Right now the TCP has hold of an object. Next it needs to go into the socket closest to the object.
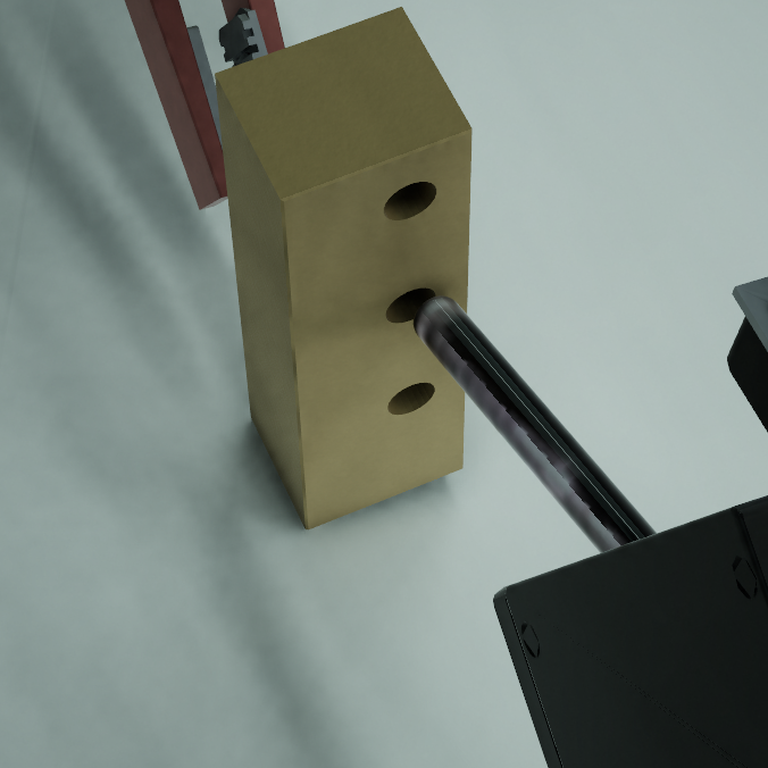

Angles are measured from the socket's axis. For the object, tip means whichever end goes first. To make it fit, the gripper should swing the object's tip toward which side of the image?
Right
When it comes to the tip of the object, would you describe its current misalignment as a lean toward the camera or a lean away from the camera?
Away
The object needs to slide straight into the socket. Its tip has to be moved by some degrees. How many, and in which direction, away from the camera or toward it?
17 degrees, toward the camera.
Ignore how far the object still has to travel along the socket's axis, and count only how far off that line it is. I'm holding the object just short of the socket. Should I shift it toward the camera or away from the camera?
I should shift it toward the camera.
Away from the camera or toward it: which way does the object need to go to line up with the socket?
toward
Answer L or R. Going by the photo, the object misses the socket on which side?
R
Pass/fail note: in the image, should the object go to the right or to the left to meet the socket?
To the left
